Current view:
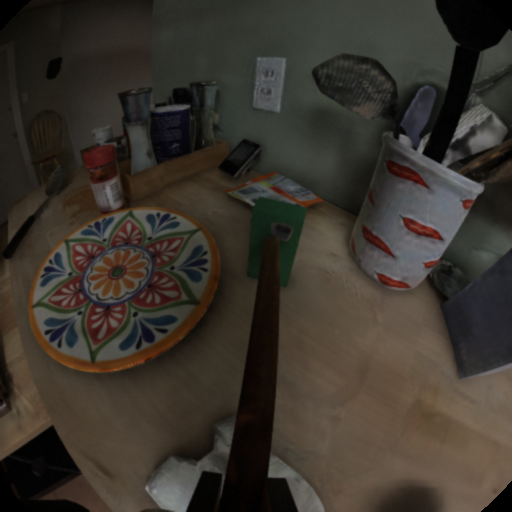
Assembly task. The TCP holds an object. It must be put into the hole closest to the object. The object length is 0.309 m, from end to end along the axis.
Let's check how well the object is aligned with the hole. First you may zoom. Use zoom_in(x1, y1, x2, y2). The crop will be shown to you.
zoom_in(220, 200, 320, 300)
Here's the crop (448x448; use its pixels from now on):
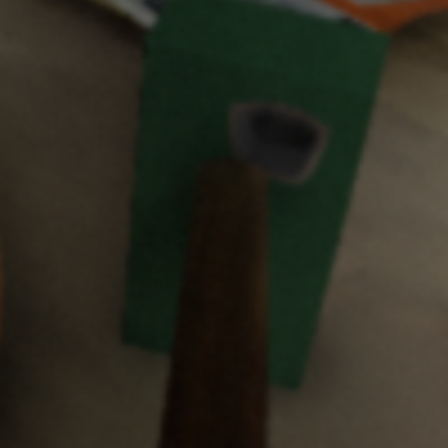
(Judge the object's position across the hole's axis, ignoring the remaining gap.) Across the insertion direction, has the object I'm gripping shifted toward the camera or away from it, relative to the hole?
It has shifted away from the camera.
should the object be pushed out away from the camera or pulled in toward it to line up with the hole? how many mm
pulled in toward the camera, 8.1 mm
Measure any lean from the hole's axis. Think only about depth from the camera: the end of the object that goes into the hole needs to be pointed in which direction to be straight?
Toward the camera
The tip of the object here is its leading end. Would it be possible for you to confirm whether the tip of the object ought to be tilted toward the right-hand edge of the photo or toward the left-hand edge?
It ought to be tilted toward the right-hand edge.
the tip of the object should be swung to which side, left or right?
right
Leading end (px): (230, 183)
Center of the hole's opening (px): (275, 142)
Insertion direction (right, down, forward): [0.29, -0.64, 0.71]
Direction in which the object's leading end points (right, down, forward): [0.09, -0.53, 0.84]
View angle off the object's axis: 29°
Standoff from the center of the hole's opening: 8.7 mm
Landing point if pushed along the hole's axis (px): (240, 160)
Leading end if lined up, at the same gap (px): (267, 165)
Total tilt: 15°
